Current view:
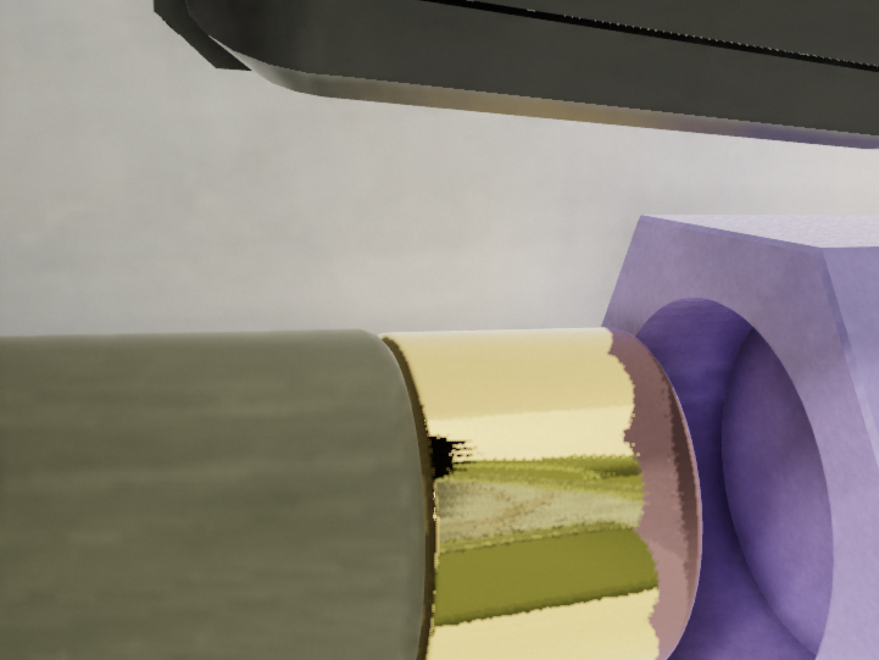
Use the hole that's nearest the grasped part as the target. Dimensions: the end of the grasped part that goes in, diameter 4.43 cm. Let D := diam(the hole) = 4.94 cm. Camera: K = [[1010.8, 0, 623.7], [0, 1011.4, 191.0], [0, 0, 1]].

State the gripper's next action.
Tilt the grasped part's tail end 2.2° toward the bottom of the picture, pivoting on its leading end. Move the grasped part 2.0 mm toward the bottom of the picture and 13.8 mm toward the viewer. Then guide it straight in.
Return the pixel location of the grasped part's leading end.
(620, 493)
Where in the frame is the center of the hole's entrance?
(701, 496)
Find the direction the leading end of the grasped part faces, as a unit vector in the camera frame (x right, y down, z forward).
[0.89, 0.04, 0.46]
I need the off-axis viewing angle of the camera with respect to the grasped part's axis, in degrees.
63.6°
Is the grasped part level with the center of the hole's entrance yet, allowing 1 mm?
No
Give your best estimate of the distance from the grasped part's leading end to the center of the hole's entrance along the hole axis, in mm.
4.1 mm
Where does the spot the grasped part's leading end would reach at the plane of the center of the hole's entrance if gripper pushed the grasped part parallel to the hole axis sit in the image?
(646, 489)
